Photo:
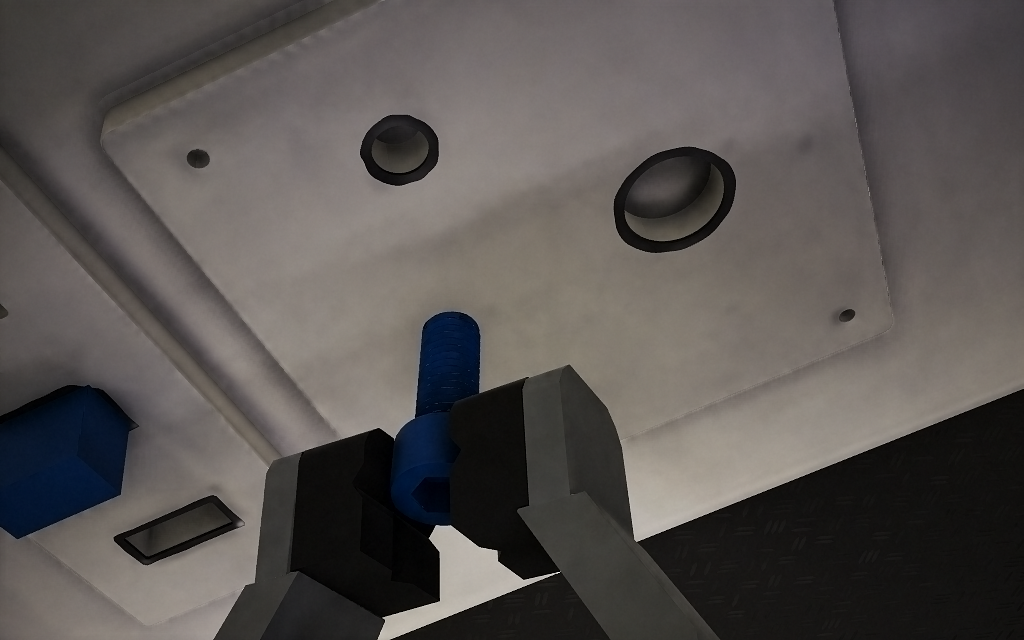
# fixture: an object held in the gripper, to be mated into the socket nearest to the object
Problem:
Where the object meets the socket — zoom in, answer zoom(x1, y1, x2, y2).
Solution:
zoom(110, 20, 640, 550)
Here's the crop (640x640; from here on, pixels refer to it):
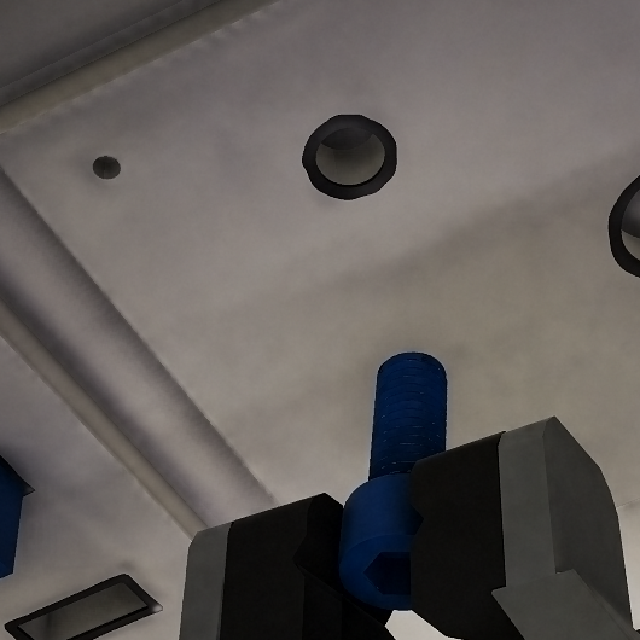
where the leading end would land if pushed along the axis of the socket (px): (376,208)
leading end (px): (412,377)
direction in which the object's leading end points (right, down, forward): [-0.01, -0.69, 0.73]
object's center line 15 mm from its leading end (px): (407,475)

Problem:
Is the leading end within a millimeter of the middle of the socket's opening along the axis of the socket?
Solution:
no
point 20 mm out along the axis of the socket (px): (367,246)

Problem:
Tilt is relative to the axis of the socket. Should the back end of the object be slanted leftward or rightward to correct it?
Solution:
It should be slanted rightward.

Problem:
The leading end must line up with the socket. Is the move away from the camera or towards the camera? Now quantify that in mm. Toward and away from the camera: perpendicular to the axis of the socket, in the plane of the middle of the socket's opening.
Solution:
8.6 mm towards

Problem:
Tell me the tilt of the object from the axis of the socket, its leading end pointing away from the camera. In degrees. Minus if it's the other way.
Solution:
-1
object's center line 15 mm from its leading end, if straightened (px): (431,470)
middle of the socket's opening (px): (350,158)
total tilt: 10°
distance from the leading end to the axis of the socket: 8.8 mm
